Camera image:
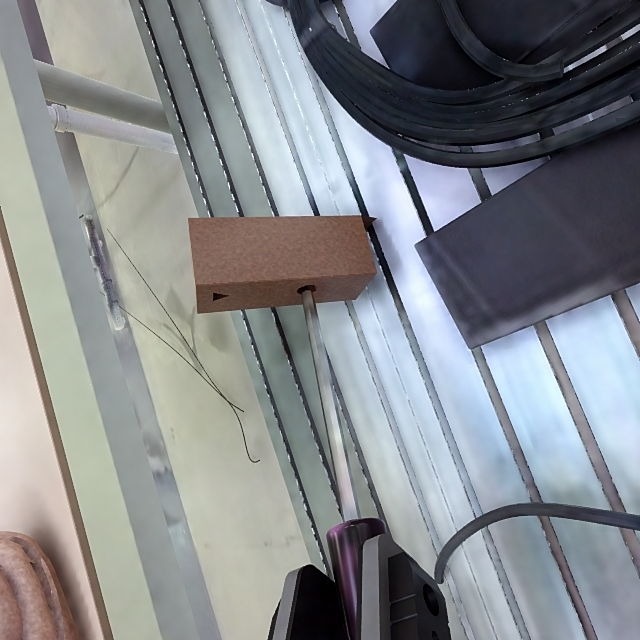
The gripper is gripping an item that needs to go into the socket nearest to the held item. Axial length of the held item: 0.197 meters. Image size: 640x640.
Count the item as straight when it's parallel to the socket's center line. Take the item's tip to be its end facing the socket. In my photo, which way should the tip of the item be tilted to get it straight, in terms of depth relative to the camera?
Toward the camera

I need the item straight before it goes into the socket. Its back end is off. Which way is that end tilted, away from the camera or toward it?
Toward the camera.

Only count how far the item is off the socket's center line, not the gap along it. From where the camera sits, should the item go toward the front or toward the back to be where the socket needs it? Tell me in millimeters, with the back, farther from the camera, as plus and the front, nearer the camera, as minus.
+2.5 mm
